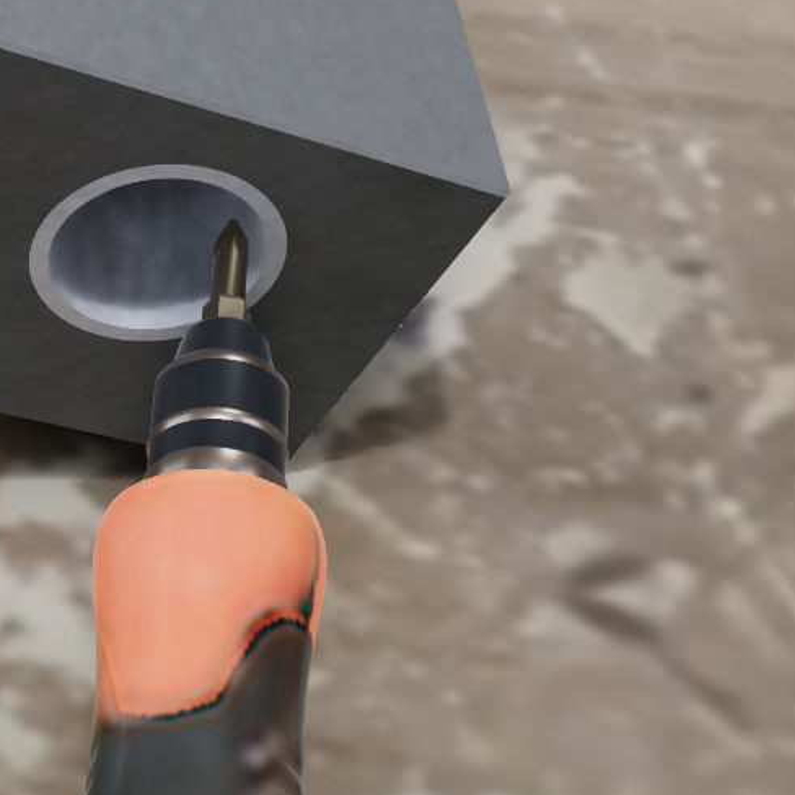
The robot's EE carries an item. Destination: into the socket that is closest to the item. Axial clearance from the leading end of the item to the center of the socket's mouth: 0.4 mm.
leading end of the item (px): (233, 221)
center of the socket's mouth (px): (158, 256)
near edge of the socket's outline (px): (145, 180)
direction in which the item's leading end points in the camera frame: [0.05, -0.80, 0.60]
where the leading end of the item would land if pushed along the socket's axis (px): (232, 218)
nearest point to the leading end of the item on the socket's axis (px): (159, 259)
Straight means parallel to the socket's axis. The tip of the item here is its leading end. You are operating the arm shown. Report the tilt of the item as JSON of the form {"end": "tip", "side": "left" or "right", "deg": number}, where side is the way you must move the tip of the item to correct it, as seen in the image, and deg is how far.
{"end": "tip", "side": "left", "deg": 10}
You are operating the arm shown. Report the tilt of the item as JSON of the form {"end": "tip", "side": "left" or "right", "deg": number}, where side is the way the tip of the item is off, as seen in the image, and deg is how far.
{"end": "tip", "side": "right", "deg": 10}
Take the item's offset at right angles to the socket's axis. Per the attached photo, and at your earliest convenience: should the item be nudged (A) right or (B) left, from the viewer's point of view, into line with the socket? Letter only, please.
B
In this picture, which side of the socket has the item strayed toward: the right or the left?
It has strayed toward the right.
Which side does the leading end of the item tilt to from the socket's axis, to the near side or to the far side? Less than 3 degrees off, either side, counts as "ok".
ok
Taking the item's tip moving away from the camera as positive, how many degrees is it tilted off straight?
-2°
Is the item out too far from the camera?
No
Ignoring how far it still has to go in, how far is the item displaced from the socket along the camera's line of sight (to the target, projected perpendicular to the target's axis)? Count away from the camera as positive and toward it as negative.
-3 mm
